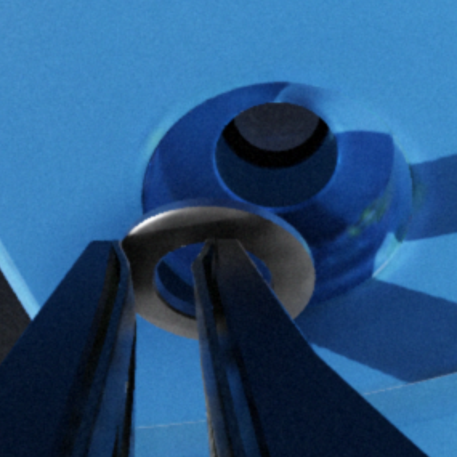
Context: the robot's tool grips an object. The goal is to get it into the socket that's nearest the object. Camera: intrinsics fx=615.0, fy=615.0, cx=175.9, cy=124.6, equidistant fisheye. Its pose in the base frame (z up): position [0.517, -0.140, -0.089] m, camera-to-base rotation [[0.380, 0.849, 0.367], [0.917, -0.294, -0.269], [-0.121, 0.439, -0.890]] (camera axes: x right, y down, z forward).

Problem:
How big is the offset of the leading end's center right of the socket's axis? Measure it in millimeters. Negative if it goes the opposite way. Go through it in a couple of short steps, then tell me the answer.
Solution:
Leading end at (214, 271), socket at (278, 210)
Gap along the axis ≈ 3.5 mm
Pushed straight in, it lands at (215, 257)
Its miss has a component of 60.7 px left
Scale that way ≈ 6.64 px/mm
Offset = 60.7 / 6.64 = 9.1 mm
So: -9.1
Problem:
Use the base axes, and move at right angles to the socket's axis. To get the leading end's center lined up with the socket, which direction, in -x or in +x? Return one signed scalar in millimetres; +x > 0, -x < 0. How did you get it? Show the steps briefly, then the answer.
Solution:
Move right ≈ 9.1 mm, along [0.36, 0.93, 0.00]
Move away from the camera ≈ -9.2 mm, along [0.93, -0.36, 0.00]
x: 9.1 × 0.36 + -9.2 × 0.93 = -5.3 mm
So: -5.3
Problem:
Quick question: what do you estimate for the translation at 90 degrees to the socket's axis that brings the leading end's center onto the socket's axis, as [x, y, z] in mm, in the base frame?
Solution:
[-5.3, 11.8, 0.0]
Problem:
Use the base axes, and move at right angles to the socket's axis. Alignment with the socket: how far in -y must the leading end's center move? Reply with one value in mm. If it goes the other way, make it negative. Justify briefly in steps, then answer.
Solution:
Move right ≈ 9.1 mm, along [0.36, 0.93, 0.00]
Move away from the camera ≈ -9.2 mm, along [0.93, -0.36, 0.00]
y: 9.1 × 0.93 + -9.2 × -0.36 = 11.8 mm
So: -11.8
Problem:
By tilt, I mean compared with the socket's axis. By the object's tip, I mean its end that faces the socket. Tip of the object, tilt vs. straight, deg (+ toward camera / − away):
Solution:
8°
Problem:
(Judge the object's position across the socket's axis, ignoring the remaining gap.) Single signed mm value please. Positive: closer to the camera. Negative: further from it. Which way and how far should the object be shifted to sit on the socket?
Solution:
9.2
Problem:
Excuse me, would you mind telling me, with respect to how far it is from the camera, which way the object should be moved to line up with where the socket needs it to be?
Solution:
Nearer the camera
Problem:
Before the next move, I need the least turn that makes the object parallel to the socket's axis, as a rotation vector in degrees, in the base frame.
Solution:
[-3, -7, 0]
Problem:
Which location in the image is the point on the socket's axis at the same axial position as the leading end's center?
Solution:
(279, 224)
